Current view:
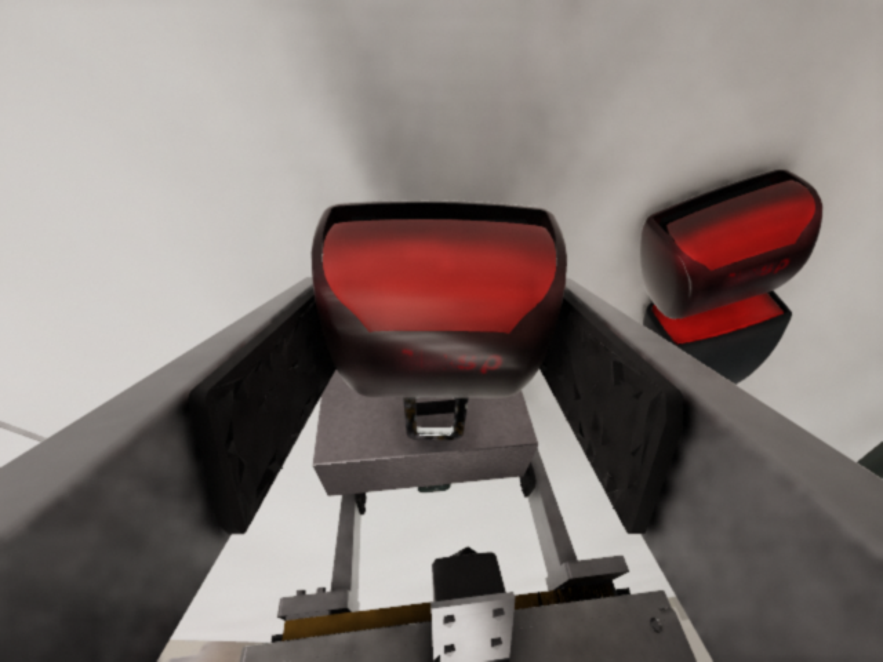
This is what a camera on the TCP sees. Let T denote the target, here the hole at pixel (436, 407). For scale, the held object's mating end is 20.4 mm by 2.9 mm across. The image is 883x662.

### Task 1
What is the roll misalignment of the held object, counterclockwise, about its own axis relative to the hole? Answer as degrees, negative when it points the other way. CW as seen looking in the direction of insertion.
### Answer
-6
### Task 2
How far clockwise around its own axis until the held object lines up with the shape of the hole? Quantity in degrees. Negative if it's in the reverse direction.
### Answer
-6
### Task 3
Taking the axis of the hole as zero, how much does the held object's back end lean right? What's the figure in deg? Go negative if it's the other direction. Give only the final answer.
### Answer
-1
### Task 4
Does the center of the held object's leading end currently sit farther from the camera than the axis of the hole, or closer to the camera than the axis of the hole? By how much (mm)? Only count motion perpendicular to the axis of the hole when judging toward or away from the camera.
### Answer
Closer, 14.5 mm
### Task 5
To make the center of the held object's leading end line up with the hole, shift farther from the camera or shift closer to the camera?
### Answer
Farther
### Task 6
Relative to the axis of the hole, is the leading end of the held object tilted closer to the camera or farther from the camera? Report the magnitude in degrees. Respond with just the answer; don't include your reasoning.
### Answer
0°
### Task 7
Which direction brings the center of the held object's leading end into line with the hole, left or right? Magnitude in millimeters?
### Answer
Right, 0.1 mm
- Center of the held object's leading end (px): (434, 437)
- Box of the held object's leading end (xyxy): [409, 433, 459, 441]
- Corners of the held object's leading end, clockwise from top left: (410, 433), (459, 433), (459, 441), (409, 440)
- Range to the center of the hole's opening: 15.2 cm
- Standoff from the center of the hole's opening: 3.2 mm
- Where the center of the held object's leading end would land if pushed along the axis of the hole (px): (434, 441)
